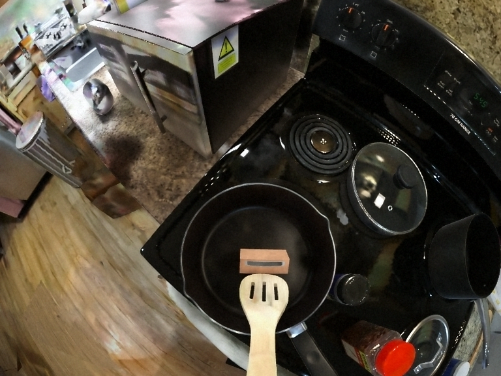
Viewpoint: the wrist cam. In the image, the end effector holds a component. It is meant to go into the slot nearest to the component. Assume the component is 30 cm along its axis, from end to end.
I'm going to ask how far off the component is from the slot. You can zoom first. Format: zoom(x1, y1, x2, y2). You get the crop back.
zoom(190, 206, 360, 376)
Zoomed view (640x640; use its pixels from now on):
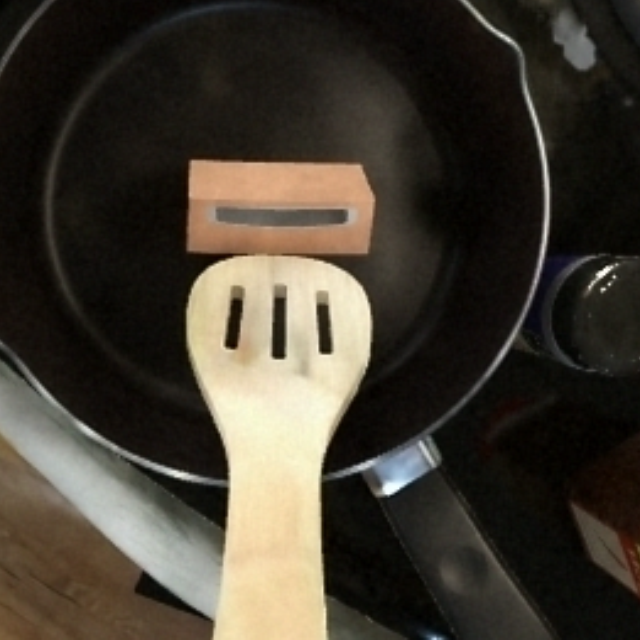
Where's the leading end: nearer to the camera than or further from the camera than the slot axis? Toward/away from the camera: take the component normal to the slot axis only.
Further
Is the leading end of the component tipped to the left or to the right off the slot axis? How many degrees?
4° right
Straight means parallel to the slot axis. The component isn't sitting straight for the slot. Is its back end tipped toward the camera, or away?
Toward
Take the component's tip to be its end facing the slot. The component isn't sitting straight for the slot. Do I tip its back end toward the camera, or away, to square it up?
Away
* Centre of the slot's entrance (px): [282, 218]
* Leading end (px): [281, 261]
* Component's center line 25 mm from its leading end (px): [280, 293]
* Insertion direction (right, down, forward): [-0.03, -0.15, 0.99]
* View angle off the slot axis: 29°
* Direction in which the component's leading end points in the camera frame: [0.07, -0.06, 1.00]
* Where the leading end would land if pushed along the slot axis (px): [280, 259]
